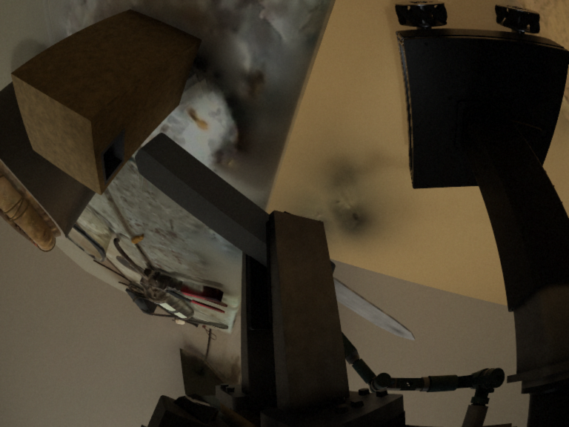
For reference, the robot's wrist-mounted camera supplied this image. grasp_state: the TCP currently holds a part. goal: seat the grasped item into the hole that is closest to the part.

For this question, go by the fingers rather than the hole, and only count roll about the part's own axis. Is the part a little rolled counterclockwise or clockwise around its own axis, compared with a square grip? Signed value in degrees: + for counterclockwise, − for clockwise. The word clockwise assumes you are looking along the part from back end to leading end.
2
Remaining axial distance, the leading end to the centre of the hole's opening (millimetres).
11 mm
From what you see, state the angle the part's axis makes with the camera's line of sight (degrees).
67°
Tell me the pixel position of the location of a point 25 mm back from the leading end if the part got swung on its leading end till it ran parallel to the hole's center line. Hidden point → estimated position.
(193, 176)
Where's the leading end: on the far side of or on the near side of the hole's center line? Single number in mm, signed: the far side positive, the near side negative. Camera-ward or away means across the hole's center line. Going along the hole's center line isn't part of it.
1
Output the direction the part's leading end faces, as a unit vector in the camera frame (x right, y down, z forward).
[-0.78, -0.59, -0.20]
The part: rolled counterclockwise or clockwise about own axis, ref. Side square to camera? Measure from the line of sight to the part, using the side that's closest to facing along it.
clockwise
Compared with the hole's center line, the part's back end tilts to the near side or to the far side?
near side
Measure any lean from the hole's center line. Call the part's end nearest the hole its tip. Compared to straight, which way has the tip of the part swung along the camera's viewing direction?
Away from the camera
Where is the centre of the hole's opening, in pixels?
(113, 157)
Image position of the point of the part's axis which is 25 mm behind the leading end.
(188, 183)
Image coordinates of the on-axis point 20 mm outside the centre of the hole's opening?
(150, 179)
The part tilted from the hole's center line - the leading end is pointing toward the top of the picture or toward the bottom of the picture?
up
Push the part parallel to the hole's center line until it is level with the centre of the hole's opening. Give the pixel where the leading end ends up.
(125, 138)
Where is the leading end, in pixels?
(144, 148)
